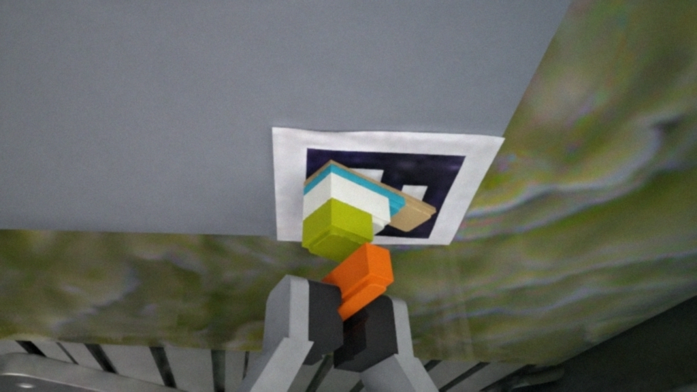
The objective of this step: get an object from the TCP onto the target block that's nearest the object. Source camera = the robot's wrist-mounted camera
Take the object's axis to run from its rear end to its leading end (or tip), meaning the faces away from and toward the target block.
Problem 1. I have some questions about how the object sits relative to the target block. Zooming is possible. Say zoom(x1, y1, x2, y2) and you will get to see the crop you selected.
zoom(280, 180, 440, 340)
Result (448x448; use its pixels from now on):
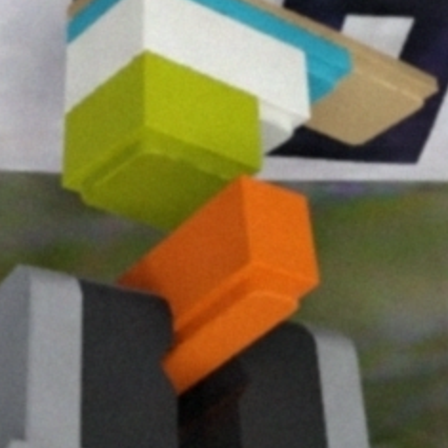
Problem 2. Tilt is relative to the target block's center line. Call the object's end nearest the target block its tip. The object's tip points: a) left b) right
a
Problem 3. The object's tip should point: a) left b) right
b
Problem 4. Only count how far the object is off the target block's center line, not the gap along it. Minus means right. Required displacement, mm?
1.7 mm
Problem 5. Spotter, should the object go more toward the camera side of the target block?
No
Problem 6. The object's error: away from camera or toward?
Toward the camera.
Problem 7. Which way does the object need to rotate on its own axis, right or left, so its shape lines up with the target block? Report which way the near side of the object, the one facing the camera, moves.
right
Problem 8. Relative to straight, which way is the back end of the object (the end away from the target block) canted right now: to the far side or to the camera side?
Camera side
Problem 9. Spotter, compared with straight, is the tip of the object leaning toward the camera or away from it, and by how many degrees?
Away from the camera, 5.0°
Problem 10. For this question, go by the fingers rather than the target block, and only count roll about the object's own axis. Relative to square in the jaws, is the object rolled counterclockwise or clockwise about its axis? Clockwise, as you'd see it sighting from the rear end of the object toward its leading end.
clockwise
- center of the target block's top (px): (161, 193)
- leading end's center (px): (179, 263)
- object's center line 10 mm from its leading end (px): (185, 352)
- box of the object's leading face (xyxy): [65, 172, 306, 339]
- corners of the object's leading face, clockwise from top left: (65, 323), (241, 172), (306, 195), (126, 339)
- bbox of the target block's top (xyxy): [72, 147, 252, 235]
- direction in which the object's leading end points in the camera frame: [-0.07, -0.75, 0.65]
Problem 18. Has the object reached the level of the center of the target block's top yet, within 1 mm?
no
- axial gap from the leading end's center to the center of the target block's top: 10.0 mm
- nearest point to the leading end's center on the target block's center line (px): (162, 278)
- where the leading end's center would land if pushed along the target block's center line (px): (177, 178)
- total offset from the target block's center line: 3.8 mm
